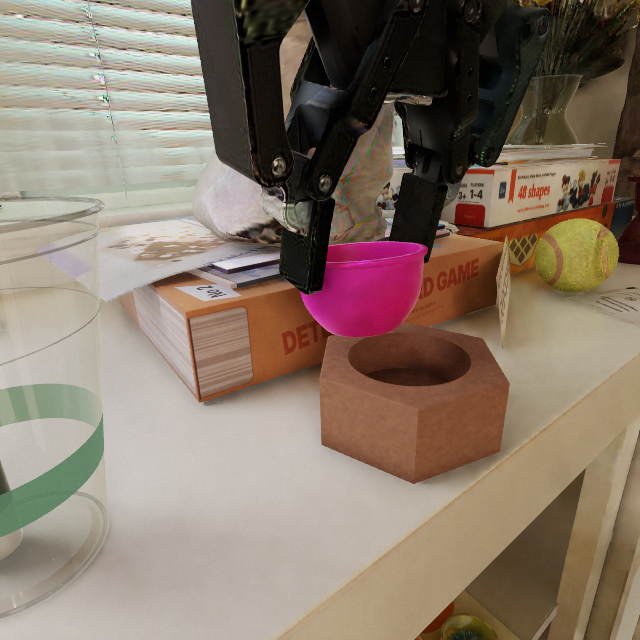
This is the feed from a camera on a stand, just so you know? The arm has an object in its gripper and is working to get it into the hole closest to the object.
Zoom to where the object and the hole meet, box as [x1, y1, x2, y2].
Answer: [210, 160, 540, 490]
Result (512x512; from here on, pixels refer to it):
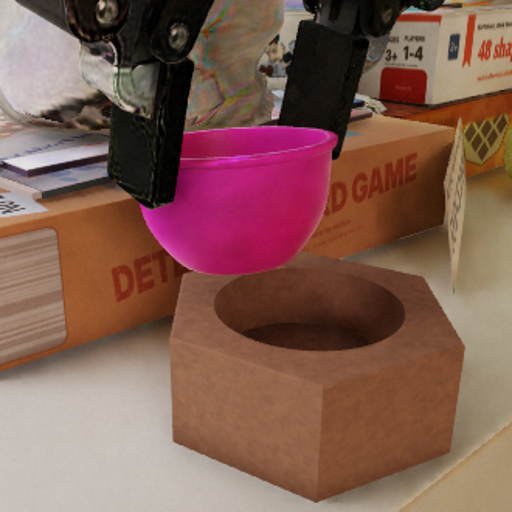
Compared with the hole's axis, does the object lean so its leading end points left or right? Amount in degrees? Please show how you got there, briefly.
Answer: Leading end at [236, 257]
30 mm back along its center line: [230, 157]
If it were straight, that would be at [237, 158]
The difference has a component of 6.9 px left
At about 3.54 px/mm, that's 6.9 / 3.54 = 1.9 mm
Its top leans asin(1.9 / 30) = 4° that way, so its leading end points right
Final answer: right, 4°
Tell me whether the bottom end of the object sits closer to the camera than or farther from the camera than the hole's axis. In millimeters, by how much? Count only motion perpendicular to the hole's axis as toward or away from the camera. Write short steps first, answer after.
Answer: Leading end at [236, 257], hole at [307, 304]
Gap along the axis ≈ 14.2 mm
Pushed straight in, it lands at [236, 300]
Its miss has a component of 1.1 px farther from the camera
Scale that way ≈ 1.44 px/mm
Offset = 1.1 / 1.44 = 0.8 mm
Final answer: farther, 0.8 mm
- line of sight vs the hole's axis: 64°
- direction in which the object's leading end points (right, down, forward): [0.08, 0.96, 0.28]
